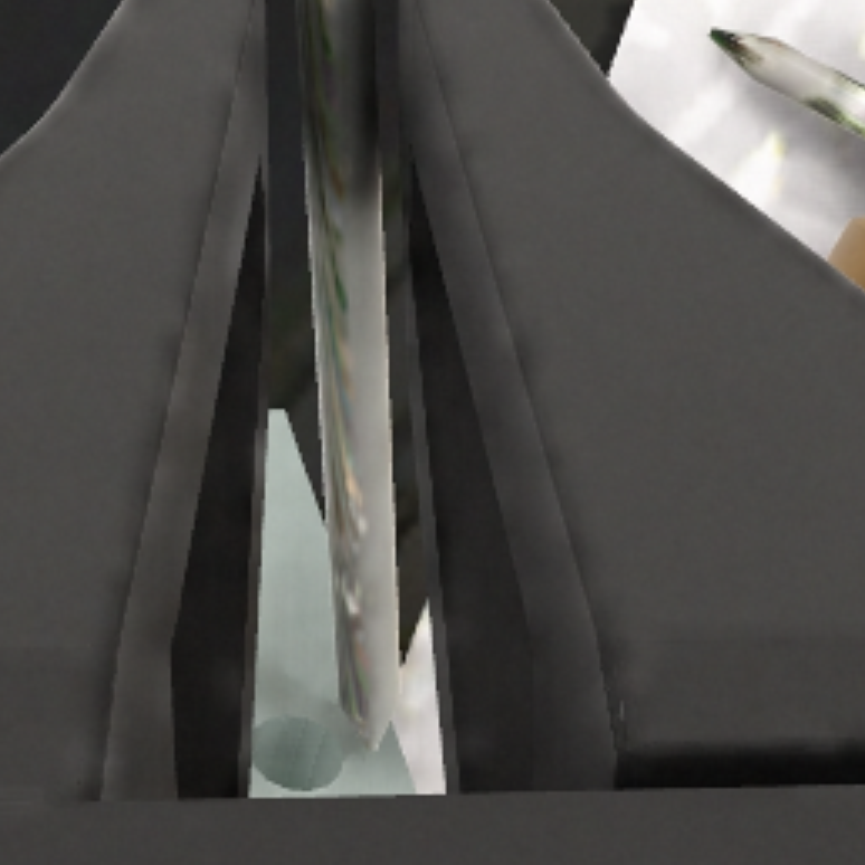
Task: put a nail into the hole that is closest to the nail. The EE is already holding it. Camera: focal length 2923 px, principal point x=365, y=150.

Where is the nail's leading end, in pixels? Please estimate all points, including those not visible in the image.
x=371, y=747
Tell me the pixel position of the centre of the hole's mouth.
x=296, y=752
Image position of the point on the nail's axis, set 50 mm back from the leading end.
x=340, y=121
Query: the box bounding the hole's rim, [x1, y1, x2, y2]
[248, 715, 344, 791]
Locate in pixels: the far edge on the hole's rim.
x=307, y=718
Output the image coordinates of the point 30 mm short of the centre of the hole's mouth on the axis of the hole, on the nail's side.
x=399, y=406
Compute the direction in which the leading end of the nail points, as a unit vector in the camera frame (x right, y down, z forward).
[0.03, 0.79, 0.62]
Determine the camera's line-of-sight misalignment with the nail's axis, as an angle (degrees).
40 degrees
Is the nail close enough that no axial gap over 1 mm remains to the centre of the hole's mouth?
Yes
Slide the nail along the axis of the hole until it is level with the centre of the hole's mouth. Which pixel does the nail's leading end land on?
x=369, y=753
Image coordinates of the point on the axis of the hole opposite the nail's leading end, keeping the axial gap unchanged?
x=298, y=746
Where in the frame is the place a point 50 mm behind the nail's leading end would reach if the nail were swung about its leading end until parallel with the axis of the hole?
x=569, y=128
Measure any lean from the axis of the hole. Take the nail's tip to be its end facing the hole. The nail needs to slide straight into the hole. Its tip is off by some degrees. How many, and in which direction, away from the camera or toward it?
4 degrees, away from the camera.
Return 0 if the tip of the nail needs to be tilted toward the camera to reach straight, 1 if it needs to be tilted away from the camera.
0
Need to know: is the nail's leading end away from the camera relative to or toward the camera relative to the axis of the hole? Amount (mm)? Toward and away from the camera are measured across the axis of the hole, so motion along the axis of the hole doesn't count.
Away, 1.9 mm
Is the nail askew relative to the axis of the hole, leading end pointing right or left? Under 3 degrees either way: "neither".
Right
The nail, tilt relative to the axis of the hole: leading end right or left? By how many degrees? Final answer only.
Right, 14 degrees
